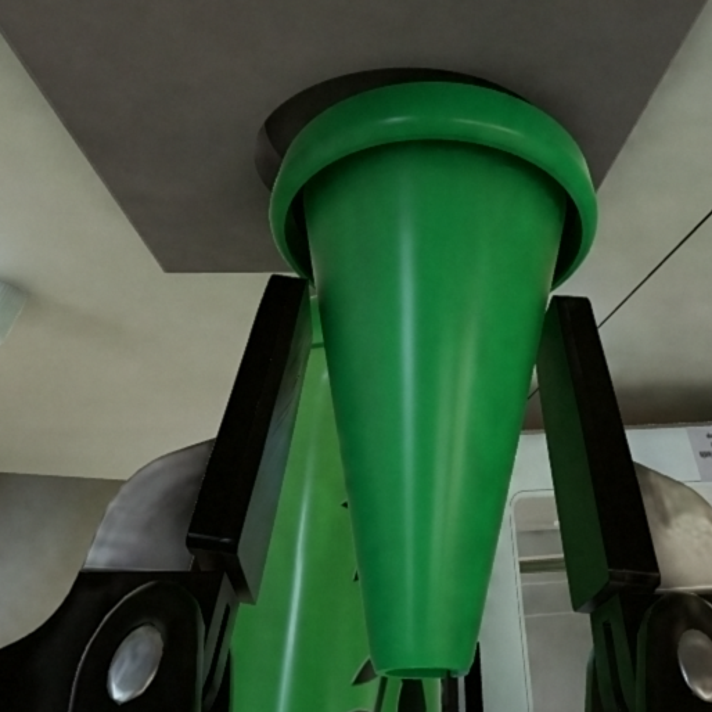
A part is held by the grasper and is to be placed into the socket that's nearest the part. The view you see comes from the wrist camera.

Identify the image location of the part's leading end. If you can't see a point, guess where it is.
[435, 199]
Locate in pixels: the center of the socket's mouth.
[408, 168]
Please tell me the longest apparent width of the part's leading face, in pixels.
309
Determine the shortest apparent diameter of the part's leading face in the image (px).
203
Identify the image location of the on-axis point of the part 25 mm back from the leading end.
[432, 308]
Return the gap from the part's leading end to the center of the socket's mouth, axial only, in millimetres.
8
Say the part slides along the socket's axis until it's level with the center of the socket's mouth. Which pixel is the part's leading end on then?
[434, 168]
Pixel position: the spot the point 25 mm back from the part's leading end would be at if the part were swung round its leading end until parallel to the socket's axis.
[438, 318]
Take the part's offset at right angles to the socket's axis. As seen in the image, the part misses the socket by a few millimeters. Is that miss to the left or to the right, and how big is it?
To the right, 6 mm
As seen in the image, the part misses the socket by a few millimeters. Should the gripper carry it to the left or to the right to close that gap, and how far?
To the left, 6 mm
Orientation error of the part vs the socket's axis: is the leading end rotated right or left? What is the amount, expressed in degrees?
3° right
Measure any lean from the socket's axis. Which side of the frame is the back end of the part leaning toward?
Left
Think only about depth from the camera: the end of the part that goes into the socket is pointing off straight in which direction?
Away from the camera
